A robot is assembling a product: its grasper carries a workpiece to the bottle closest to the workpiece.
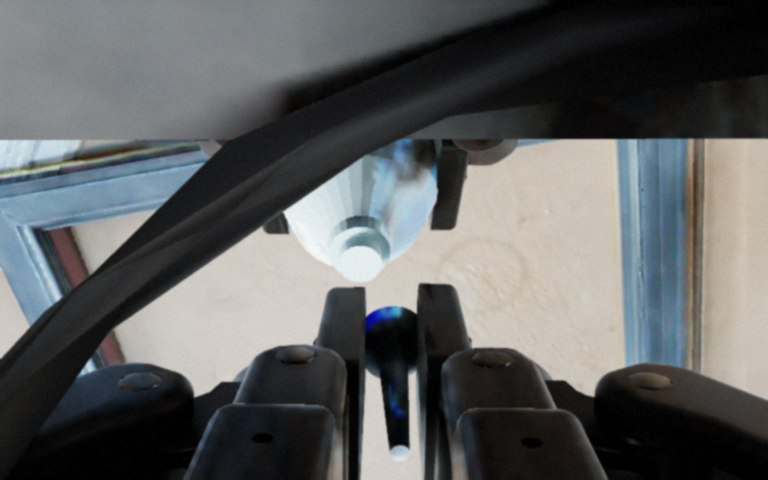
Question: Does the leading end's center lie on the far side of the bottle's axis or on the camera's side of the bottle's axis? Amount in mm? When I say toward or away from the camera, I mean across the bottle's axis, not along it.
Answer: 1.8 mm to the camera's side
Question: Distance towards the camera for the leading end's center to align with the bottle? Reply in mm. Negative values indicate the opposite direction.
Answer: -1.8
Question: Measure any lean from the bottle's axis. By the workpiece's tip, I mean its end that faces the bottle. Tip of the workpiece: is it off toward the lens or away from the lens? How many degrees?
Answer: Away from the lens, 4°
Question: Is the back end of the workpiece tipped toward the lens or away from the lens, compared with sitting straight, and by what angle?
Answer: Toward the lens, 4°
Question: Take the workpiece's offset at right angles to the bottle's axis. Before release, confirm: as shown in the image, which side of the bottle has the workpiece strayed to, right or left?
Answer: Right
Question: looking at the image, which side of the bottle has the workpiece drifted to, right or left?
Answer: right
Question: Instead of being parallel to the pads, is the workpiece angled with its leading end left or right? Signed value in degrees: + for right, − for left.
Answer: -3
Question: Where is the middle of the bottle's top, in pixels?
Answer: (360, 264)
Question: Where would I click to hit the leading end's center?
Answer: (391, 337)
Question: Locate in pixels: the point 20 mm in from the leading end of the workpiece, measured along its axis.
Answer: (397, 407)
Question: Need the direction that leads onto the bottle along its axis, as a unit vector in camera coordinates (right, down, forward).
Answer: [-0.03, -0.52, 0.85]
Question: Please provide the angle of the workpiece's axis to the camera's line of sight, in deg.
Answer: 34
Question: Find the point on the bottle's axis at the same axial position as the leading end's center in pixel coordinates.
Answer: (361, 346)
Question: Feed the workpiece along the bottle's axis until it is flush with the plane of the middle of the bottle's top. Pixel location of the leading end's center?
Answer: (386, 255)
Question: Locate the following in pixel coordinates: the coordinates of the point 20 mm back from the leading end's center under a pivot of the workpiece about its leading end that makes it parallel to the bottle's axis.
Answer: (396, 413)
